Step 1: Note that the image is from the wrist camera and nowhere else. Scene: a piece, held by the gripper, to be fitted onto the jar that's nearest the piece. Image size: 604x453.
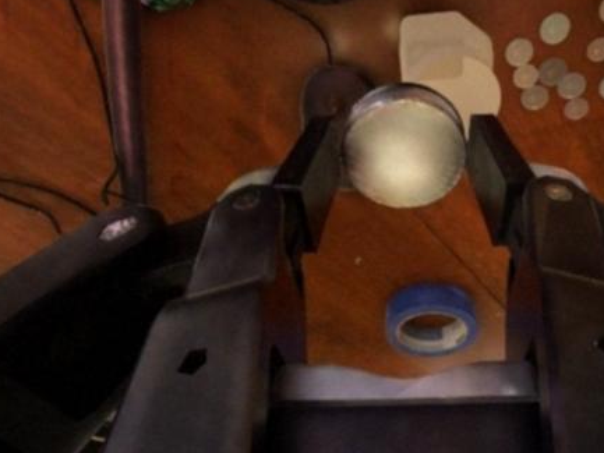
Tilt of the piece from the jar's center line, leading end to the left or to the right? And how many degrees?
0°

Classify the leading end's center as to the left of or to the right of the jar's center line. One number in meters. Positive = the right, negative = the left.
-0.0212

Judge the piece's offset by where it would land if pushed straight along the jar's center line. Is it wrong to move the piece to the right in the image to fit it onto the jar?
No

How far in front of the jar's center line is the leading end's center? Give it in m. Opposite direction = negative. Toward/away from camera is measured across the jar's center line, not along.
-0.0030
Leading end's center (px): [404, 141]
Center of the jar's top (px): [454, 104]
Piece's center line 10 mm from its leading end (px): [404, 155]
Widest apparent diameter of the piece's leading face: 120 px
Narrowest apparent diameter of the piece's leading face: 108 px
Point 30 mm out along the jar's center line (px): [467, 139]
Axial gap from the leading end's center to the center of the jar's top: 0.0186 m
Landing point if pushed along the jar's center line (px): [404, 119]
